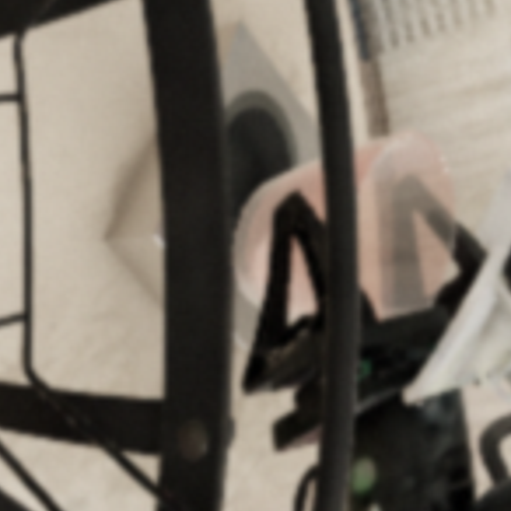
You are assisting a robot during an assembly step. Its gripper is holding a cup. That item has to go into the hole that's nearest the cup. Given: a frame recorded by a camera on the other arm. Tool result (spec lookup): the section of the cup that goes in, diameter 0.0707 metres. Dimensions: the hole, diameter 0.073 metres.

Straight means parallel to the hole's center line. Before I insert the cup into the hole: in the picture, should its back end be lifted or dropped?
Lifted

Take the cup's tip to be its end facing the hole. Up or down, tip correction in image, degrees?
Down 3.1°

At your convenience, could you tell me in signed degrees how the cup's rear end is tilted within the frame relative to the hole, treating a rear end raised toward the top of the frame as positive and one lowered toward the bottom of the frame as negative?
-3.1°

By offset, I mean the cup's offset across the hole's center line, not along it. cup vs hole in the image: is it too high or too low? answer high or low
low

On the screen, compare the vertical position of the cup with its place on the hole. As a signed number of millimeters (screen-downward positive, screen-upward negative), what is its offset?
+31.0 mm

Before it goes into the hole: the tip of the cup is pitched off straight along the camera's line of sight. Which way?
Away from the lens

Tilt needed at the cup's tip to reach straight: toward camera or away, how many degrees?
Toward, 11.6°
